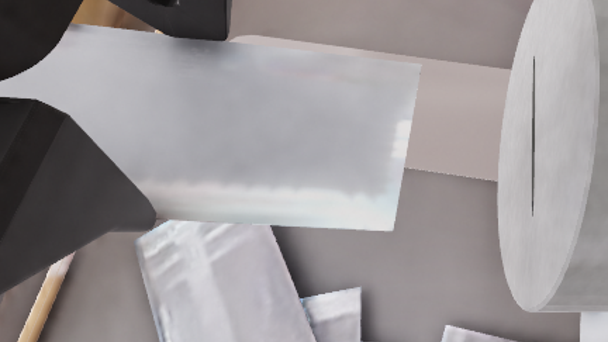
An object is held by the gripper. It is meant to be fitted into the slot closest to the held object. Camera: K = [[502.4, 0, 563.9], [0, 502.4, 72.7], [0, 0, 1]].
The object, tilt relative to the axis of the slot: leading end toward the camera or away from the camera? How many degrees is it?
5.3 degrees toward
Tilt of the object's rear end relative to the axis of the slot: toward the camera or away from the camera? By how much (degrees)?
5.3 degrees away
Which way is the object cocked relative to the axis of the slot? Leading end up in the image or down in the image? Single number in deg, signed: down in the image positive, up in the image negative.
-0.6
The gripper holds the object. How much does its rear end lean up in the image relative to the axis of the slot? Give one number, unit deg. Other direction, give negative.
-0.6
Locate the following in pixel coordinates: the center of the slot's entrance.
(533, 129)
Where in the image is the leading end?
(408, 139)
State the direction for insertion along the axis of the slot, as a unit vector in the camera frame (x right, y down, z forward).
[0.94, 0.14, 0.30]
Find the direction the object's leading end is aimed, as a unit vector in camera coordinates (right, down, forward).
[0.97, 0.12, 0.21]
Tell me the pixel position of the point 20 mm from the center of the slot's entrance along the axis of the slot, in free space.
(463, 122)
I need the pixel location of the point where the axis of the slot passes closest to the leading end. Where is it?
(411, 116)
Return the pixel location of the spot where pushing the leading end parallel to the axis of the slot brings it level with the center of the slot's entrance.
(532, 150)
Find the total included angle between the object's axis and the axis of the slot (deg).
5.4
